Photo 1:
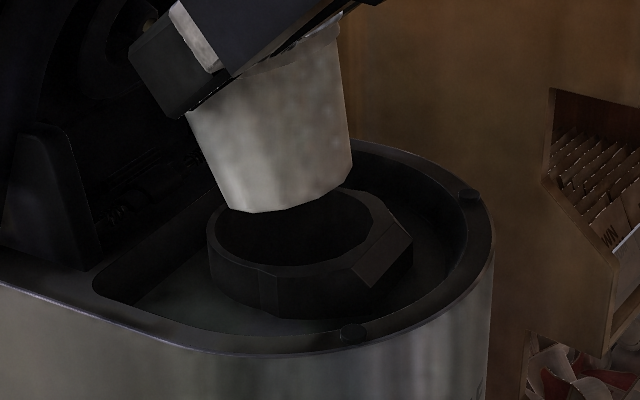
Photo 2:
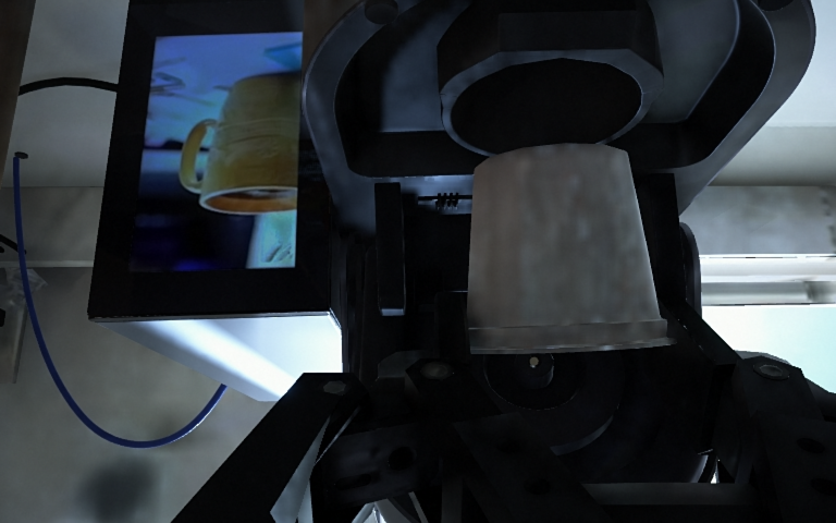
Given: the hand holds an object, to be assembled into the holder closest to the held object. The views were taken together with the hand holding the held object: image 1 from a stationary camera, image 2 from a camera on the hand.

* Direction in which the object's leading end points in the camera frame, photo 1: [0.24, 0.89, 0.39]
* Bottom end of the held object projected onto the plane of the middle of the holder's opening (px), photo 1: (290, 224)

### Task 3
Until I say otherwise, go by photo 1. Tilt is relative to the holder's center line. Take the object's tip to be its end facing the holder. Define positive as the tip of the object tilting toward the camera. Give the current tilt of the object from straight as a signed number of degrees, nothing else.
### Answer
7
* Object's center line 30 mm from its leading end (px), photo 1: (259, 84)
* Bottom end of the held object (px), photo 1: (288, 184)
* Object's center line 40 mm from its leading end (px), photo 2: (561, 328)
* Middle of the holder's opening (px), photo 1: (293, 224)
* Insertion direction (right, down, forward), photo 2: [-0.03, -0.95, 0.32]
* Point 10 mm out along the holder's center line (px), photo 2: (547, 148)
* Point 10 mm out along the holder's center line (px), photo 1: (292, 194)
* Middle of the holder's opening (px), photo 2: (544, 112)

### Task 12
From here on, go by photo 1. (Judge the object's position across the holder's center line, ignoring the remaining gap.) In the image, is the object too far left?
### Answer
Yes
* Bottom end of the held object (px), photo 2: (550, 162)
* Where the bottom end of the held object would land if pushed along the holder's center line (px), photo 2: (545, 114)
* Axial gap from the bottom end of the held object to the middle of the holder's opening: 13 mm
